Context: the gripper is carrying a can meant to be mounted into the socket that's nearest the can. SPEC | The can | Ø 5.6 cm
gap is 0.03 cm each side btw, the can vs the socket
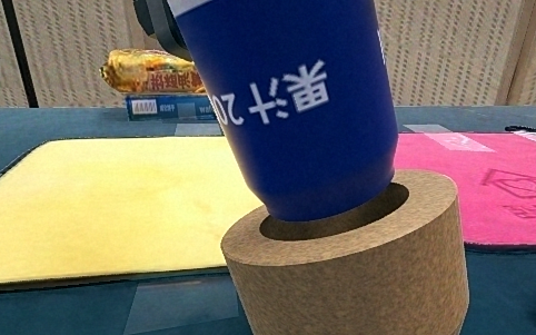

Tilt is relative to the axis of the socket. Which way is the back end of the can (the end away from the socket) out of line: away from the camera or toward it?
Toward it
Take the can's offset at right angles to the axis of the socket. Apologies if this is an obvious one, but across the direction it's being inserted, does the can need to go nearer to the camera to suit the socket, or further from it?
nearer
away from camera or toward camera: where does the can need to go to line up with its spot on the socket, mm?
toward camera, 2.5 mm
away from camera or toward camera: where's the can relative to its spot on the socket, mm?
away from camera, 2.5 mm
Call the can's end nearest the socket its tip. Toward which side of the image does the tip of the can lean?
Right
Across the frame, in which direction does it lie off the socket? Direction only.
right
